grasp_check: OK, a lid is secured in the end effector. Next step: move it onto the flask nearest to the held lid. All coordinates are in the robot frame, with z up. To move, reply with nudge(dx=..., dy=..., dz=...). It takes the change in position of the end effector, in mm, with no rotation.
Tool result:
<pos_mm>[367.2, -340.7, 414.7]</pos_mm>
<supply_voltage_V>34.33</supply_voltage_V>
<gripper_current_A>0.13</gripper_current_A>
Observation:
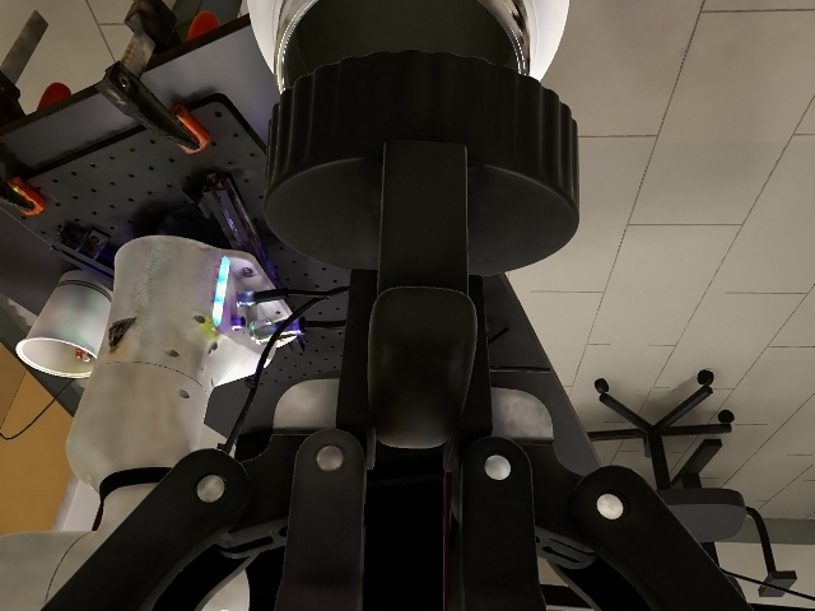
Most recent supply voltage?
34.33 V

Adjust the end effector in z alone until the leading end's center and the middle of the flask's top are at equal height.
nudge(dx=0.0, dy=0.0, dz=-19.9)
